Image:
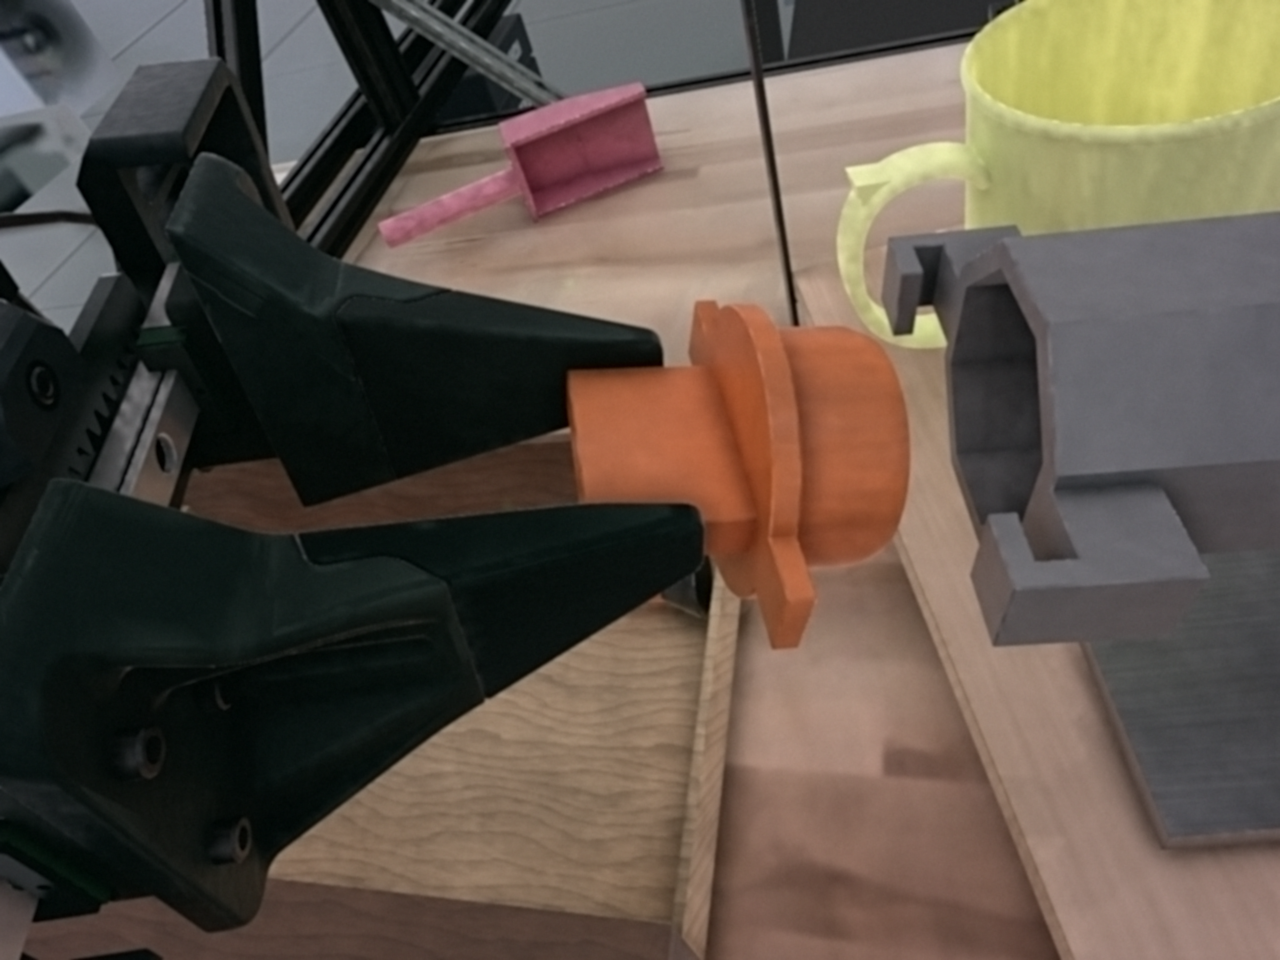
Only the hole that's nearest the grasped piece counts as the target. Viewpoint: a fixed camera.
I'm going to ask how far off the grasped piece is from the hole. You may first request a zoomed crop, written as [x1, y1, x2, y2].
[410, 0, 1190, 780]
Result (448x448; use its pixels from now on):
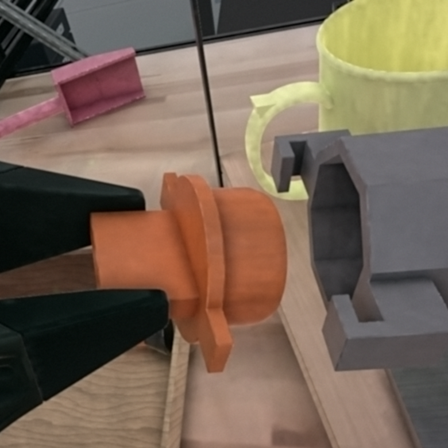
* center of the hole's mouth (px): [333, 233]
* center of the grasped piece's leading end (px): [258, 255]
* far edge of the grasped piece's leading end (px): [235, 256]
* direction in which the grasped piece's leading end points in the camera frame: [0.99, -0.06, 0.14]
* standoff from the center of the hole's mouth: 20 mm
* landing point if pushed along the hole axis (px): [332, 250]
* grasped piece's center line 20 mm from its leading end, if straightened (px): [187, 261]

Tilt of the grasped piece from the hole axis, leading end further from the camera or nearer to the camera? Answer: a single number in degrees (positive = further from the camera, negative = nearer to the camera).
+12.9

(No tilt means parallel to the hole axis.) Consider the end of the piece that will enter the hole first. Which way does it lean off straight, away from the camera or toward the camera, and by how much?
Away from the camera, 12.9°

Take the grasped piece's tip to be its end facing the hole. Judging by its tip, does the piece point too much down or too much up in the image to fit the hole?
down

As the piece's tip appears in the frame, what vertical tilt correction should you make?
Tip tilted up

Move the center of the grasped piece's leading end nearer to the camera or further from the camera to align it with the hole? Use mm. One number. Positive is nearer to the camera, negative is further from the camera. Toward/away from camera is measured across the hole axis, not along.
+1

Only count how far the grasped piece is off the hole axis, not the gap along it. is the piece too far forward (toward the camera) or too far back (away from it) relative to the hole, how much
too far back, 1 mm
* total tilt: 13.0 degrees
